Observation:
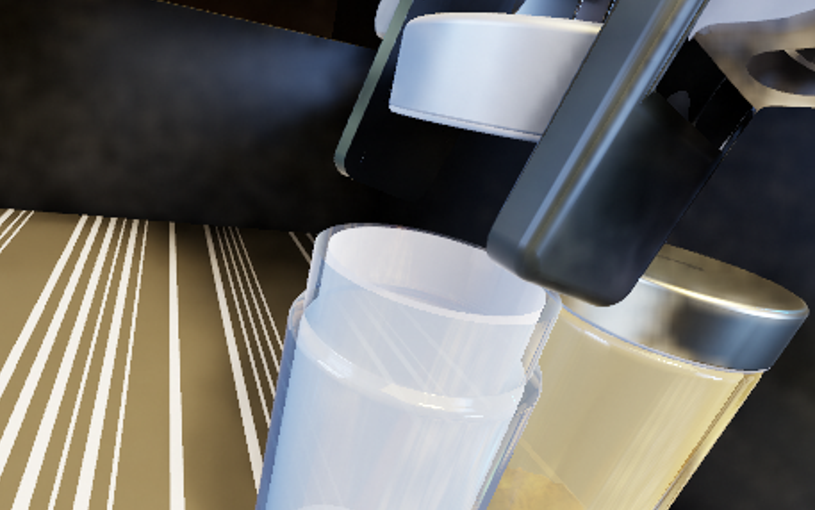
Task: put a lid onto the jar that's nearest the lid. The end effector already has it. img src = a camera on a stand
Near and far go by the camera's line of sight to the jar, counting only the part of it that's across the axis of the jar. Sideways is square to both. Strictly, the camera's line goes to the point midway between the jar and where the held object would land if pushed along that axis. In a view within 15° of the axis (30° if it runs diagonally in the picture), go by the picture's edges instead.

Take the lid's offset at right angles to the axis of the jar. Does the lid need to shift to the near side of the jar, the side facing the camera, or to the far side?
near
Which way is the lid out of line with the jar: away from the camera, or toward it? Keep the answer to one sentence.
It is out of line away from the camera.
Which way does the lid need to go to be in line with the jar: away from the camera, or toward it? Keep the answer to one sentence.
It needs to go toward the camera.
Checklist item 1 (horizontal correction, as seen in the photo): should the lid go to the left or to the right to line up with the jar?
Left
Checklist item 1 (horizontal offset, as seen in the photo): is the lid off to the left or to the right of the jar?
Right
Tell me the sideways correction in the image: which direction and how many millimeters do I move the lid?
Left, 6.8 mm
